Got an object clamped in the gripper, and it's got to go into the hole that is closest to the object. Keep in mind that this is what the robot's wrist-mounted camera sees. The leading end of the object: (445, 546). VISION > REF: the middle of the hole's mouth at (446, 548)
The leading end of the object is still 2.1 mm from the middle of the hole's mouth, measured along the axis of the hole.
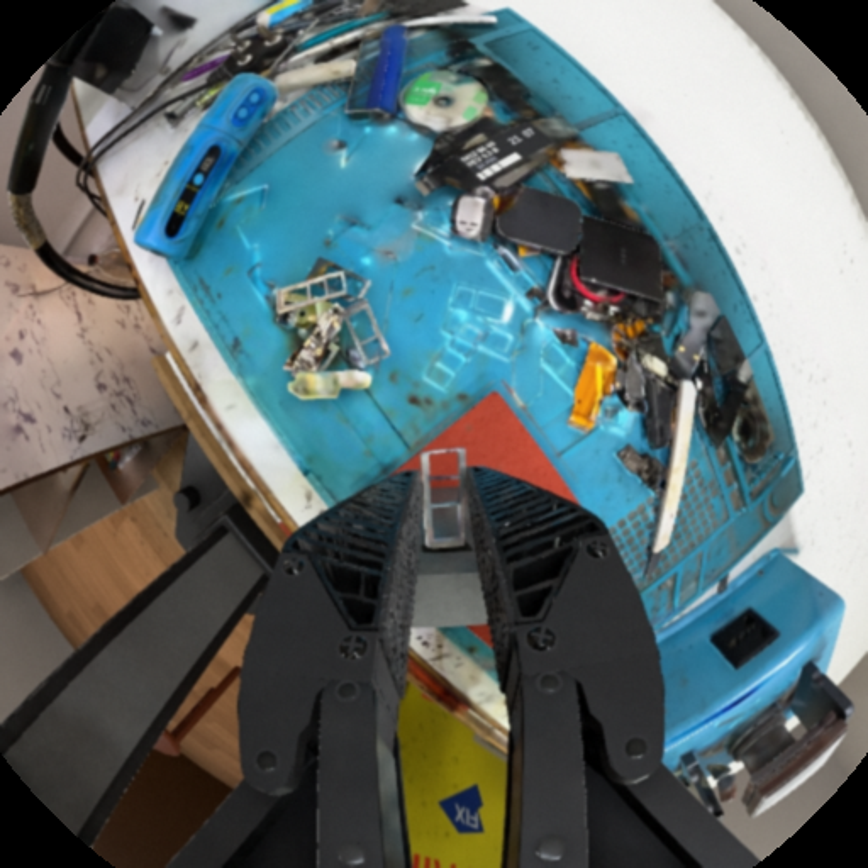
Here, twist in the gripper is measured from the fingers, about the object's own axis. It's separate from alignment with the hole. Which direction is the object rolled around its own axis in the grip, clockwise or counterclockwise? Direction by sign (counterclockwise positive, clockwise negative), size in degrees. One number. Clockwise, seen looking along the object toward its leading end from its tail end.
4
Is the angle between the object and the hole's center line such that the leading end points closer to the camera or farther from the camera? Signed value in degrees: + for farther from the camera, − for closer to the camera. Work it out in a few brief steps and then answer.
Leading end at (445, 546)
30 mm back along its center line: (443, 468)
If it were straight, that would be at (443, 465)
The difference has a component of 2.5 px closer to the camera
At about 0.88 px/mm, that's 2.5 / 0.88 = 2.8 mm
Its tail end leans asin(2.8 / 30) = 5° that way, so its leading end points farther from the camera
Final answer: 5
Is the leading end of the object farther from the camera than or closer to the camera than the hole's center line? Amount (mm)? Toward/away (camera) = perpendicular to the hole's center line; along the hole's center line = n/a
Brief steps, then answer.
Leading end at (445, 546), hole at (446, 548)
Gap along the axis ≈ 2.1 mm
Pushed straight in, it lands at (445, 551)
Its miss has a component of 3.1 px closer to the camera
Scale that way ≈ 1.34 px/mm
Offset = 3.1 / 1.34 = 2.3 mm
Final answer: Closer, 2.3 mm
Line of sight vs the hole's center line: 61°
